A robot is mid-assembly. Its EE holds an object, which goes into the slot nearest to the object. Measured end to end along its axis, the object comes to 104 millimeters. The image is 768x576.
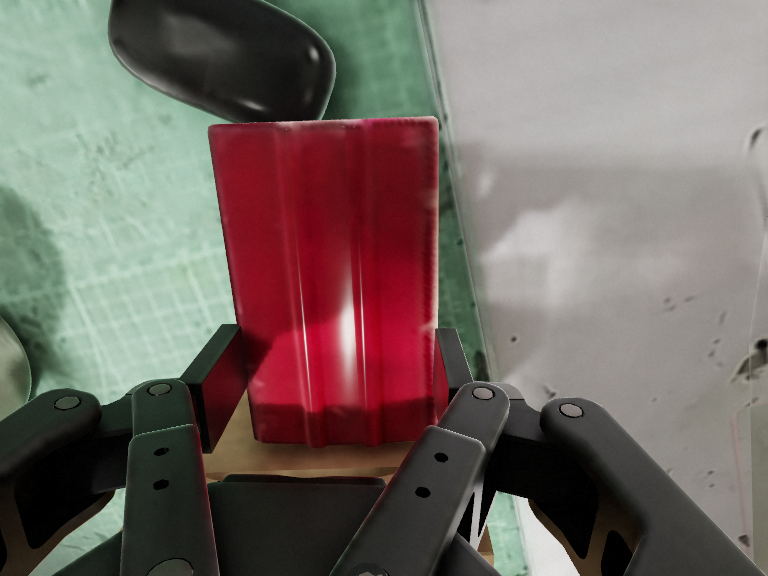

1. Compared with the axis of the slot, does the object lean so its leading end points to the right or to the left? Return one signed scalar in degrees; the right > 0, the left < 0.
-1
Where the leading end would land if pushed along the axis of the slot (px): x=345, y=449
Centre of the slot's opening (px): x=301, y=478
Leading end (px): x=345, y=444
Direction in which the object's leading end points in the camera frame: [0.04, 0.94, 0.35]

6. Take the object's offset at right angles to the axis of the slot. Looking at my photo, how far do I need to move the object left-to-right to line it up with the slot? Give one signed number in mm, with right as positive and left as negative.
-15 mm
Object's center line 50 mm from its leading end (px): x=335, y=307

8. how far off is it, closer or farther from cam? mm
farther, 10 mm

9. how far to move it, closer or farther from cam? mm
closer, 10 mm
